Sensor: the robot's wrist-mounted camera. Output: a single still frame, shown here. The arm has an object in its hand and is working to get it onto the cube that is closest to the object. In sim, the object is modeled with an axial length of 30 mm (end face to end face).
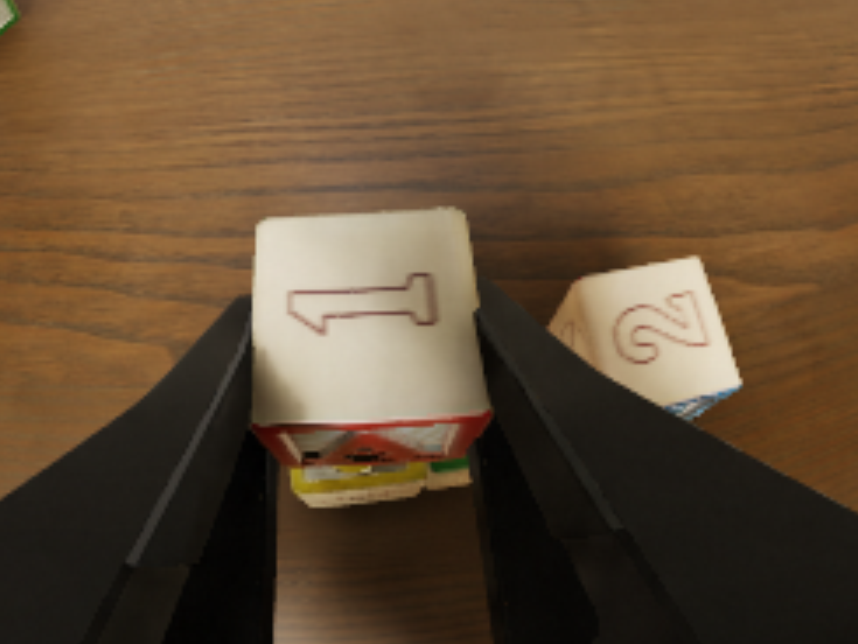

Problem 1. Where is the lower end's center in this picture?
[369, 379]
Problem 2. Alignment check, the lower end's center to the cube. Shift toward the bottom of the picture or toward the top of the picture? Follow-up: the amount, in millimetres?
Up, 0.6 mm
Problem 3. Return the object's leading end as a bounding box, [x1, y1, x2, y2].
[283, 295, 465, 468]
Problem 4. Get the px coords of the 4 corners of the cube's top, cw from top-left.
[280, 369], [410, 353], [430, 481], [290, 497]
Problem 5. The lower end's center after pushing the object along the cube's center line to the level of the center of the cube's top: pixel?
[373, 427]
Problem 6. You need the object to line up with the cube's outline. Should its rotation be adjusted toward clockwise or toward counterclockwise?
It should be adjusted toward counterclockwise.
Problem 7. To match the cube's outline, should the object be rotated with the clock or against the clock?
against
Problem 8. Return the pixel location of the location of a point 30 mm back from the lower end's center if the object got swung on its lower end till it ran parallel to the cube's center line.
[365, 313]
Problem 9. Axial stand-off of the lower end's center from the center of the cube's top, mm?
Unclear when looking along the axis: about 28 to 44 mm. A side view would help.
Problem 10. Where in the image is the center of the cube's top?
[352, 424]
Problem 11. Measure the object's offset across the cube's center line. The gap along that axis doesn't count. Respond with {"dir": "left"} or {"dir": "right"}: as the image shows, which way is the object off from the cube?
{"dir": "right"}
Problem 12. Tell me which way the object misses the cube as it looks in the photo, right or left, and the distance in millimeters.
Right, 4.5 millimeters
